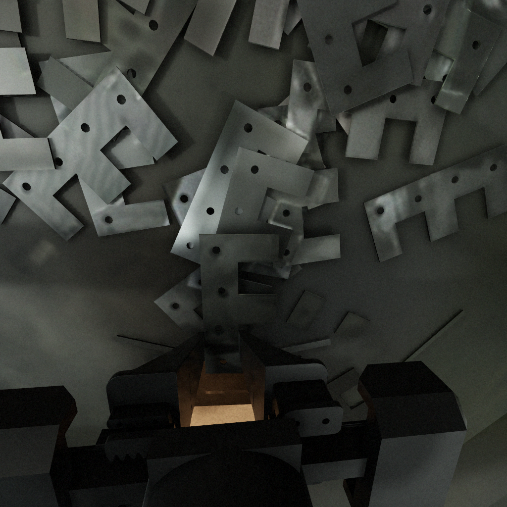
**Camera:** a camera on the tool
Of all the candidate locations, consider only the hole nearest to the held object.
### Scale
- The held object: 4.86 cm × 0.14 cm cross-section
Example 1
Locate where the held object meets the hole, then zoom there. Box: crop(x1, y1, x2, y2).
crop(50, 200, 300, 450)
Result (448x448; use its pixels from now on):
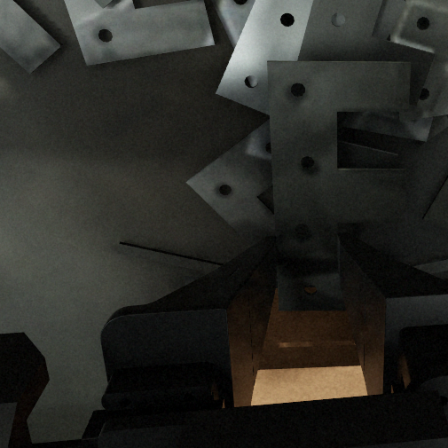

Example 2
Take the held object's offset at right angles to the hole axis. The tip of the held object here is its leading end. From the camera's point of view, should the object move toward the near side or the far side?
Toward the near side.

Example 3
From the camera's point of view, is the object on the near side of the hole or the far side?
The far side.

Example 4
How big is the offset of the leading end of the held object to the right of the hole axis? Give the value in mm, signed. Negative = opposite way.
-0.4

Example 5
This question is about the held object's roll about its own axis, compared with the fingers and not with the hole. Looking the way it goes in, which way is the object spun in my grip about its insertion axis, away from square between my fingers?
Clockwise

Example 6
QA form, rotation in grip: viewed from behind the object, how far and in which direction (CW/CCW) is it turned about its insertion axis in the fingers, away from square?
6° CW

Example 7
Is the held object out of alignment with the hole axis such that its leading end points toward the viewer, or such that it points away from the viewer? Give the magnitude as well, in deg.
toward, 1°

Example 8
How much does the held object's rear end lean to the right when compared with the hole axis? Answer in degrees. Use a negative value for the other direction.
-1

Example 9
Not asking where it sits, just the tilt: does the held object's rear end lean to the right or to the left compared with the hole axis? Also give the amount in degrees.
left, 1°

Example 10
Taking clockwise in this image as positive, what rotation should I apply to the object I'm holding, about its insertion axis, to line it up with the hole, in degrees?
-3°

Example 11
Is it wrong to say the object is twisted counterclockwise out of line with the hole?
Yes

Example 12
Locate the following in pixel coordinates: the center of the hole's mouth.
(340, 342)

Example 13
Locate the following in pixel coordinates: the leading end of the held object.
(339, 309)

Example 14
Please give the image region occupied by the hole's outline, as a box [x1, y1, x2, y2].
[277, 338, 402, 347]

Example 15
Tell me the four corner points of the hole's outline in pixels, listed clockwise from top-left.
(277, 342), (401, 338), (402, 342), (277, 347)

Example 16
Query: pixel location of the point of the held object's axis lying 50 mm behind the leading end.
(339, 198)

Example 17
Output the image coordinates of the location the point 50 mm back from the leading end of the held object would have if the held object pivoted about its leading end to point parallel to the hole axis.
(341, 199)

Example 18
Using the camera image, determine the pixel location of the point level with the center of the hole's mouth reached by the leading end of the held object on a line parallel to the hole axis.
(339, 332)
